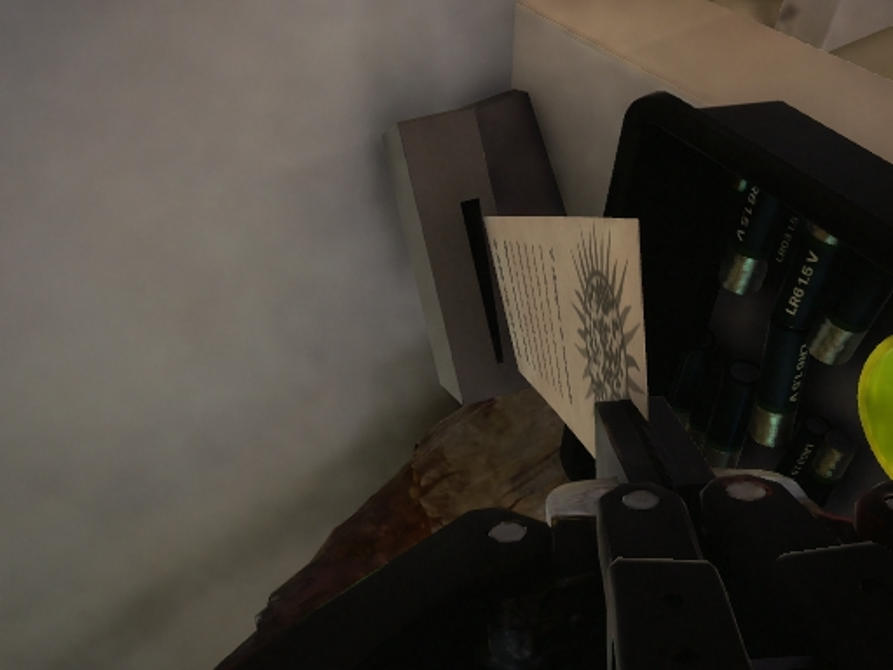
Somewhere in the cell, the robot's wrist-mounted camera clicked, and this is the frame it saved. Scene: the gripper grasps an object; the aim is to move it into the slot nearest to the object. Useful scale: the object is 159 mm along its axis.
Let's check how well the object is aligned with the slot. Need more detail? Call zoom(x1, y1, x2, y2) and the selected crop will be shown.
zoom(360, 100, 880, 620)
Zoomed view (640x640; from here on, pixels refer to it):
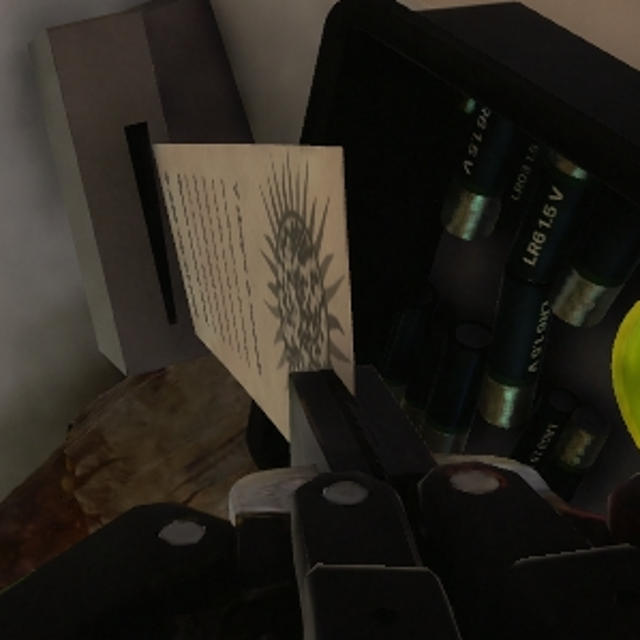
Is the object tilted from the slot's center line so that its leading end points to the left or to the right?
right
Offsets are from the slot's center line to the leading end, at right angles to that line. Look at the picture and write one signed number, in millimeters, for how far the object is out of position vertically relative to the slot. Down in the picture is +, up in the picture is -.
+2.9 mm
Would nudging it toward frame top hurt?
No
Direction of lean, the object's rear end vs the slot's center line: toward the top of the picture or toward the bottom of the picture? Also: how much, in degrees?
down, 1°
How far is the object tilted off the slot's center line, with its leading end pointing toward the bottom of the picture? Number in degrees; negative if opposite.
-1
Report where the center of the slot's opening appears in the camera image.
(150, 226)
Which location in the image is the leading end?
(175, 240)
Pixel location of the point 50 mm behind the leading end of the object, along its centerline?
(208, 260)
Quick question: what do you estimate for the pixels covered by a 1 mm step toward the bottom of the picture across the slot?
3.6
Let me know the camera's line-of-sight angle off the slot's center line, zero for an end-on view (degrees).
13°
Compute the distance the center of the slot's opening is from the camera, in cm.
32.6 cm
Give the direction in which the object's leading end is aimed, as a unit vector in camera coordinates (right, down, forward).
[-0.09, -0.13, 0.99]
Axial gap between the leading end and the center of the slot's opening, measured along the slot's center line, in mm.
Hard to tell when looking along the axis: roughly 0 to 32 mm. A side view would settle it.
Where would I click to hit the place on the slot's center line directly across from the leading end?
(163, 229)
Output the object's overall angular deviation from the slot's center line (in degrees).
5°
